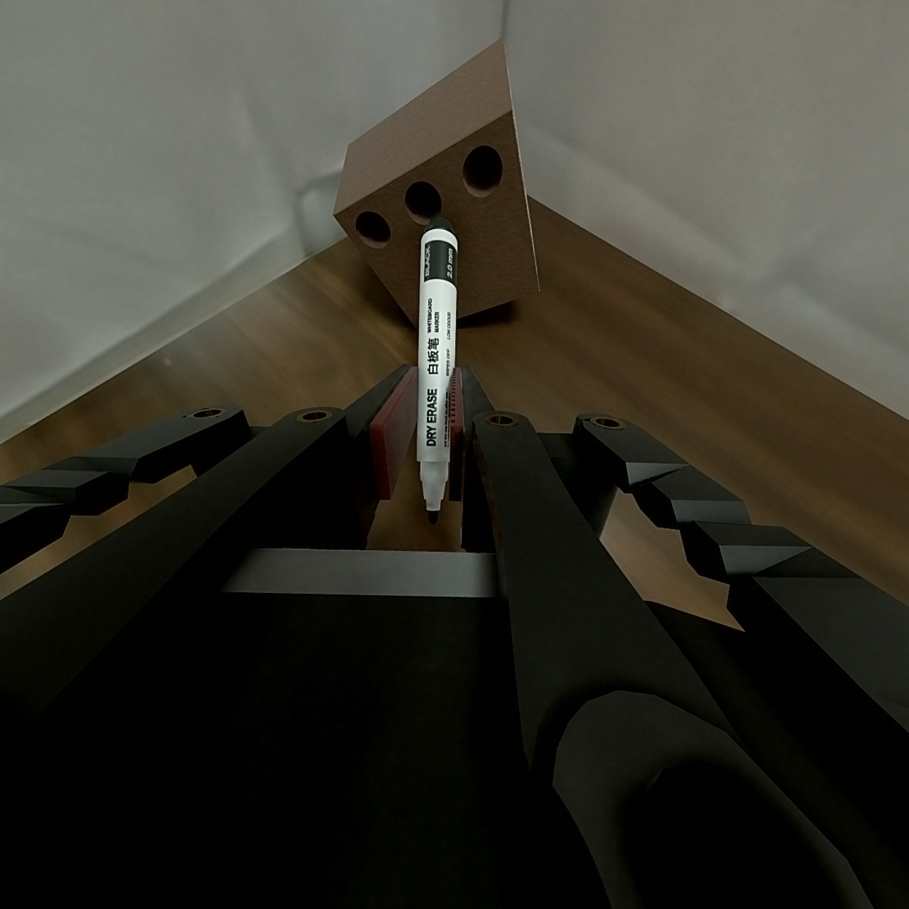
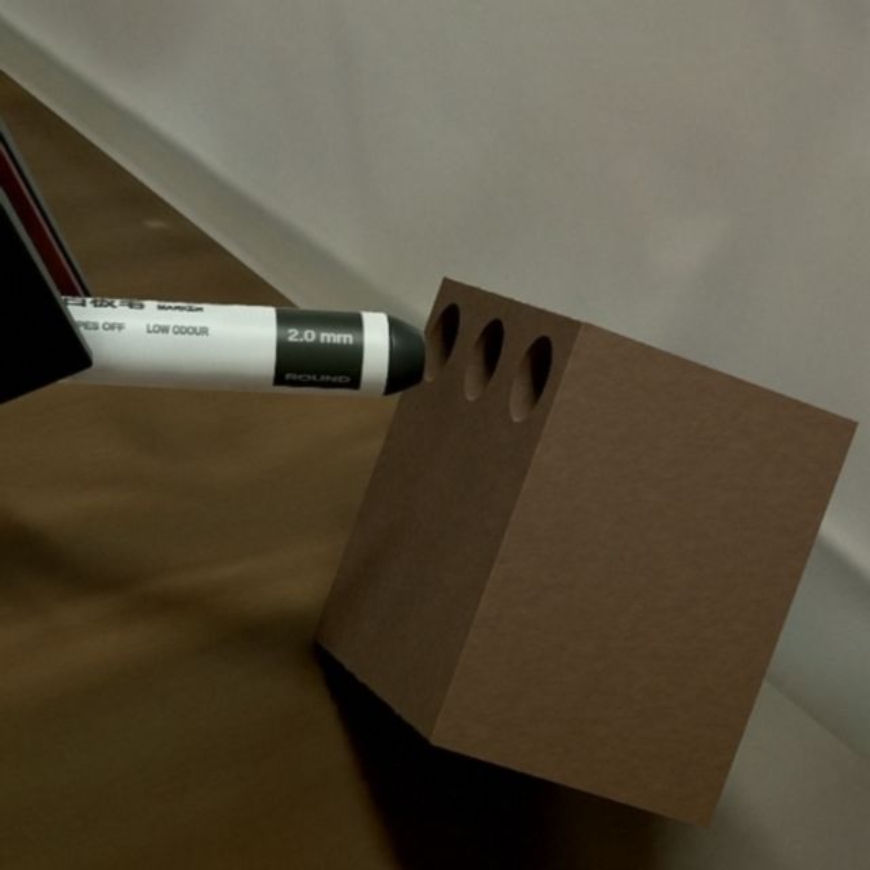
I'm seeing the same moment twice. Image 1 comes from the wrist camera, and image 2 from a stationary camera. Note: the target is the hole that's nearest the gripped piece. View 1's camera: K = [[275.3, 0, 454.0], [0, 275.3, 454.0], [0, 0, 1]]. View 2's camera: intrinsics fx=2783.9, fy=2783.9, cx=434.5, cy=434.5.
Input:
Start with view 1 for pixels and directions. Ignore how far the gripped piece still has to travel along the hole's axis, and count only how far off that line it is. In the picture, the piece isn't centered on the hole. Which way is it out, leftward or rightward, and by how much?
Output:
Rightward, 8 mm
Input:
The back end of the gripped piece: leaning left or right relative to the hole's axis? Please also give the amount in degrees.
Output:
1° right
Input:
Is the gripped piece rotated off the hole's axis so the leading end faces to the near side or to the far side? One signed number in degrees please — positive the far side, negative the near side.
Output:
-19
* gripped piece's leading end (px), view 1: (439, 226)
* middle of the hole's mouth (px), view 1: (423, 204)
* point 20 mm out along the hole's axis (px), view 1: (421, 233)
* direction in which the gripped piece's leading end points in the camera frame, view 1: [0.02, -1.00, 0.00]
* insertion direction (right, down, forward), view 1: [0.00, -0.94, 0.33]
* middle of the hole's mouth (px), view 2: (483, 359)
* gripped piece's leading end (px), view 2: (422, 357)
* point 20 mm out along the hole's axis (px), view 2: (394, 327)
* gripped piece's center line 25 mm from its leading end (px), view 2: (296, 351)
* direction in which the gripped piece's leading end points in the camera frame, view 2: [0.99, 0.04, 0.15]
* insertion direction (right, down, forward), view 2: [0.89, 0.31, 0.32]
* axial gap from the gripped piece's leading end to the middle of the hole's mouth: 15 mm
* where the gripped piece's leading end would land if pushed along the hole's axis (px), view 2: (488, 380)
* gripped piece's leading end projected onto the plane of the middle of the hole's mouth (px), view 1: (440, 205)
